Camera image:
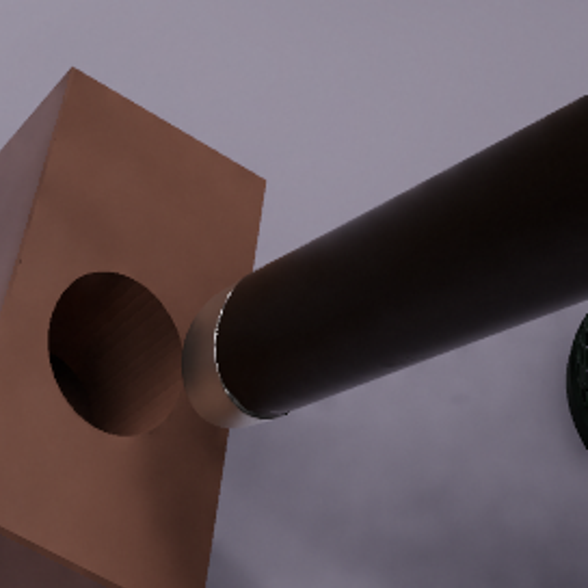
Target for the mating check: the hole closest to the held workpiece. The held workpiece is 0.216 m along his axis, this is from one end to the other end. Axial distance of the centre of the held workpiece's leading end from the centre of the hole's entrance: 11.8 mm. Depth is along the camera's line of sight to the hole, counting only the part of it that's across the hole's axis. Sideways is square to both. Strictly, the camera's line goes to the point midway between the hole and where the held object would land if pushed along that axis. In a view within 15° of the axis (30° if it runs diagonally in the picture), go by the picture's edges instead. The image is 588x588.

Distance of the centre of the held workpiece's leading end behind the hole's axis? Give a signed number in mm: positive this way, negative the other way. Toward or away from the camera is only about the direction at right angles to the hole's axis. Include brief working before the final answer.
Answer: Leading end at [224, 362], hole at [117, 351]
Gap along the axis ≈ 11.8 mm
Pushed straight in, it lands at [168, 403]
Its miss has a component of 7.9 px away from the viewer
Scale that way ≈ 5.55 px/mm
Offset = 7.9 / 5.55 = 1.4 mm
Final answer: 1.4

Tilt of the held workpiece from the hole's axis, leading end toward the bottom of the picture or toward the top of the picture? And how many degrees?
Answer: up, 7 degrees

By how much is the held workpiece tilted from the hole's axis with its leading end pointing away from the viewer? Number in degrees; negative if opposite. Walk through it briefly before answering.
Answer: Leading end at [224, 362]
50 mm back along its center line: [545, 216]
If it were straight, that would be at [552, 126]
The difference has a component of 52.3 px toward the viewer
At about 5.67 px/mm, that's 52.3 / 5.67 = 9.2 mm
Its back end leans asin(9.2 / 50) = 11° that way, so its leading end points away from the viewer
Final answer: 11

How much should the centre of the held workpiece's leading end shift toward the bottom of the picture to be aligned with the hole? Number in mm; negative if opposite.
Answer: -9.3
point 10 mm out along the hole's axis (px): [161, 315]
